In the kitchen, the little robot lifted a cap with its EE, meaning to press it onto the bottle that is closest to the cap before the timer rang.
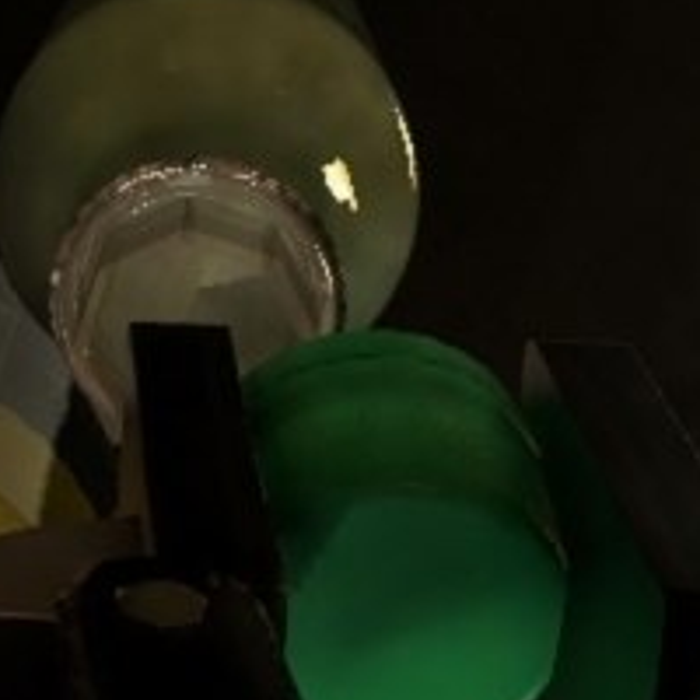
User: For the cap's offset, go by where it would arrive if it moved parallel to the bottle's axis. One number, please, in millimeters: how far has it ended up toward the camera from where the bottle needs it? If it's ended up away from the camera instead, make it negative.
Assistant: -4 mm

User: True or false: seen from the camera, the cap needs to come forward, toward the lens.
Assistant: True

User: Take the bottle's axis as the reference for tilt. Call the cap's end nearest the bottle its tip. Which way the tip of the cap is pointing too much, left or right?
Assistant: It points too much to the left.

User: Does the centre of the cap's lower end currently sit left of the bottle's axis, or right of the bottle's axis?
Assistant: right

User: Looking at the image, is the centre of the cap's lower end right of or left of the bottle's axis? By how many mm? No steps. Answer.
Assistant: 13 mm right

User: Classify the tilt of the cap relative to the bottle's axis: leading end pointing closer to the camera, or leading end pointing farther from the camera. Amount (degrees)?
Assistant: 19 deg closer

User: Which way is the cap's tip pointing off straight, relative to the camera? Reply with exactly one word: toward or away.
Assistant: toward
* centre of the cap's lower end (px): (362, 466)
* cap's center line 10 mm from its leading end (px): (379, 552)
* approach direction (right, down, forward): [0.09, -0.13, 0.99]
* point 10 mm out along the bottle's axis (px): (192, 386)
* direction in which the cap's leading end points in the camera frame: [0.01, -0.44, 0.90]
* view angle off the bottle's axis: 16 deg
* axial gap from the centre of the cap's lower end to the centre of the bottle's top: 19 mm
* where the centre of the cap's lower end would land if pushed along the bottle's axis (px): (349, 394)
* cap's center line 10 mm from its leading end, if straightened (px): (369, 511)
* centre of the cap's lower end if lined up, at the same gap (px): (190, 420)
